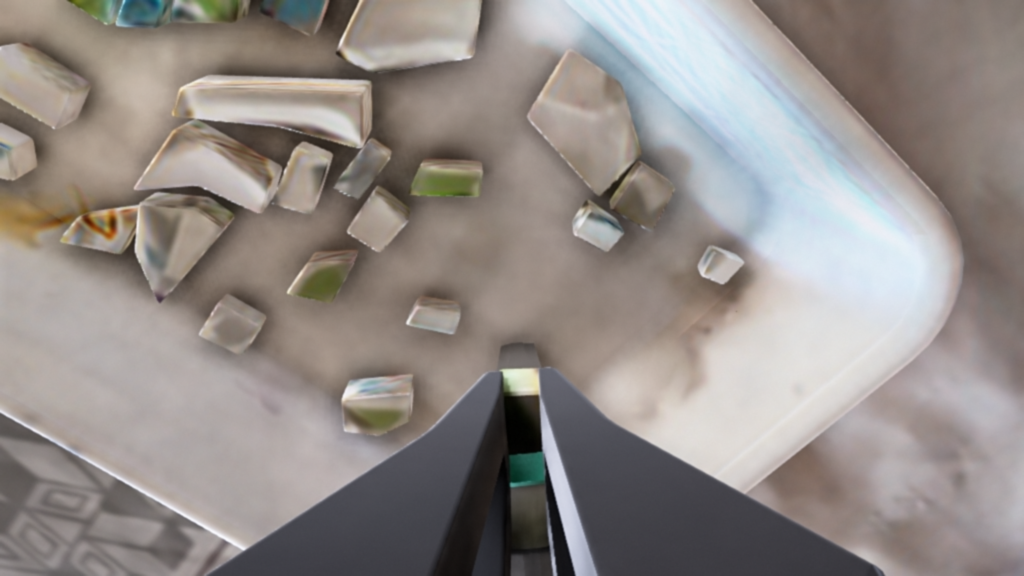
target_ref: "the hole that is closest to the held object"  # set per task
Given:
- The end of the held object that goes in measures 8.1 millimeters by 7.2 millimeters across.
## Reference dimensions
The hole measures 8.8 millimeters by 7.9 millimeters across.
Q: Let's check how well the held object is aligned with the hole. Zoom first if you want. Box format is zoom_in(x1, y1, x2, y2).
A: zoom_in(440, 330, 640, 530)
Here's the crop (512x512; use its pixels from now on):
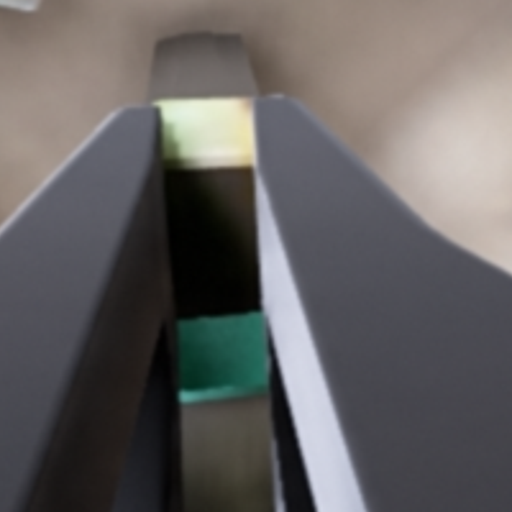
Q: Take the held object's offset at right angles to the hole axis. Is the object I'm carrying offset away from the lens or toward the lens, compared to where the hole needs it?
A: It's offset toward the lens.
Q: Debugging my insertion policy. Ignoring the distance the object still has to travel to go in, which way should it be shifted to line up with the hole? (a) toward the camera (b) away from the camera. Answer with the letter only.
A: b
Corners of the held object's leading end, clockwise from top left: (170, 251), (261, 245), (268, 320), (171, 326)
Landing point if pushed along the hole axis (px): (227, 384)
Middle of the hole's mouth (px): (218, 346)
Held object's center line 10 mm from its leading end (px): (208, 161)
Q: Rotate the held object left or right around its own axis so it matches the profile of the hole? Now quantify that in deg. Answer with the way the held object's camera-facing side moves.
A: 0 degrees
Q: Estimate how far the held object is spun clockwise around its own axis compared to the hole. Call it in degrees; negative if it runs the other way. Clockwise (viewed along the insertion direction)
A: 0
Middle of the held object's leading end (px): (217, 285)
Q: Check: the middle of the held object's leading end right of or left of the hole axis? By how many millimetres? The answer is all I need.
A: 0 mm
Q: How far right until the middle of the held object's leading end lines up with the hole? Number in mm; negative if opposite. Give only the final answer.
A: 0
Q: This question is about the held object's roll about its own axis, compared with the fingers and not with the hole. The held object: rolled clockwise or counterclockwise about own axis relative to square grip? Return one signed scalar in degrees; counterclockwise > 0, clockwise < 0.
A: 1
